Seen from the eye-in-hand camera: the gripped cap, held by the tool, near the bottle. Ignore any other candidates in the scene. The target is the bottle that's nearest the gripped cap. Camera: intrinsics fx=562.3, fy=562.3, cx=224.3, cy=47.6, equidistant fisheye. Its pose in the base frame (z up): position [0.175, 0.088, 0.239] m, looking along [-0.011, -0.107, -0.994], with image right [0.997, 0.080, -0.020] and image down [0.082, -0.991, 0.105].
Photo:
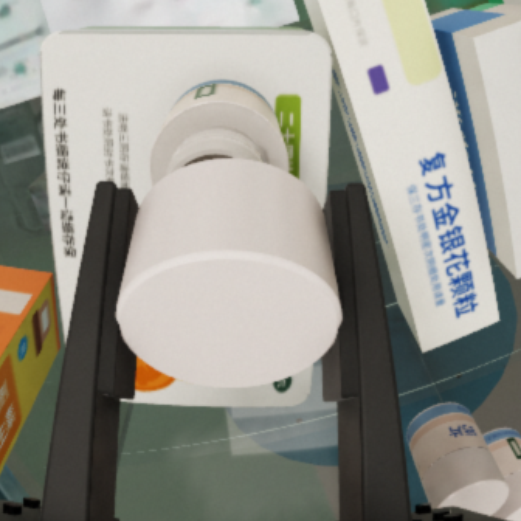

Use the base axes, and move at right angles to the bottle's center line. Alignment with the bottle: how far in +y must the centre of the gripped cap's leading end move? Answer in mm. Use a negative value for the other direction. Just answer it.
-0.1

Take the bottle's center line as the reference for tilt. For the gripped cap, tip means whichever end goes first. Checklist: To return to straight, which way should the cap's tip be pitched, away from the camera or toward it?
The tip should be pitched 17.5° away from the camera.

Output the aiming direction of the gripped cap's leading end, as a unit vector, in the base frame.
[-0.02, 0.30, -0.95]

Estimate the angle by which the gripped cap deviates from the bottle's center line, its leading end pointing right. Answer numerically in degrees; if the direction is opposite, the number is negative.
-0.9

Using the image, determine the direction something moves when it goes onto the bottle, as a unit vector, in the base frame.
[0.00, 0.00, -1.00]

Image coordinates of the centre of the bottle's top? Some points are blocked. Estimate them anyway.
[215, 199]

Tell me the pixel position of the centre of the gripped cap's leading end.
[230, 234]

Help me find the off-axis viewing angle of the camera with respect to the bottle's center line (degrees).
21.6°

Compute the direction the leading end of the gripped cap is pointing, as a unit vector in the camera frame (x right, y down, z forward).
[0.02, -0.40, 0.92]

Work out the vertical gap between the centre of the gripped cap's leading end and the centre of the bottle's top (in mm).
20.2 mm

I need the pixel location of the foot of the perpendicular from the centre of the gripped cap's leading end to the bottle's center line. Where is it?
[212, 233]

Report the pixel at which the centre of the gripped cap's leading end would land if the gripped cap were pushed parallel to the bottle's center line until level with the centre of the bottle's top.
[231, 199]

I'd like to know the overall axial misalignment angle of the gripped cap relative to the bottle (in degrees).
17.6°
